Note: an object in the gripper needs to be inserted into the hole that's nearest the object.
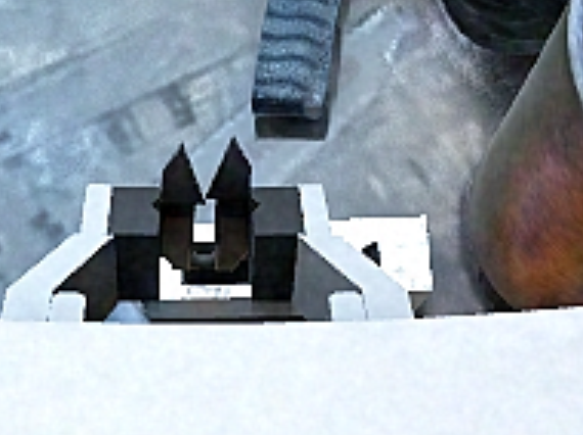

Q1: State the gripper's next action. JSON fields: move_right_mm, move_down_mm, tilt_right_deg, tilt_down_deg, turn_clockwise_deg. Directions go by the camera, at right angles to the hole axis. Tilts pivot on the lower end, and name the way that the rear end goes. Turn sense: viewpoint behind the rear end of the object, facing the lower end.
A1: {"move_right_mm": 5.7, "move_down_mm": -1.9, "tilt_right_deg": -3, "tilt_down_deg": -3, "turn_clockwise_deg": 0}
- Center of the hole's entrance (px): [224, 262]
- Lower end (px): [202, 263]
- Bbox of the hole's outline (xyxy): [183, 240, 265, 284]
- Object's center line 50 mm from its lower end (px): [204, 221]
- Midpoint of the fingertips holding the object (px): [204, 207]
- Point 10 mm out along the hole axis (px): [223, 253]
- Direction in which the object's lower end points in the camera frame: [0.02, 0.43, 0.90]
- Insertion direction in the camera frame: [0.07, 0.48, 0.87]
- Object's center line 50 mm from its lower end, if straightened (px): [192, 208]
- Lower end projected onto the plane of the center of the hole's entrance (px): [203, 269]
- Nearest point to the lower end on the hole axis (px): [223, 255]
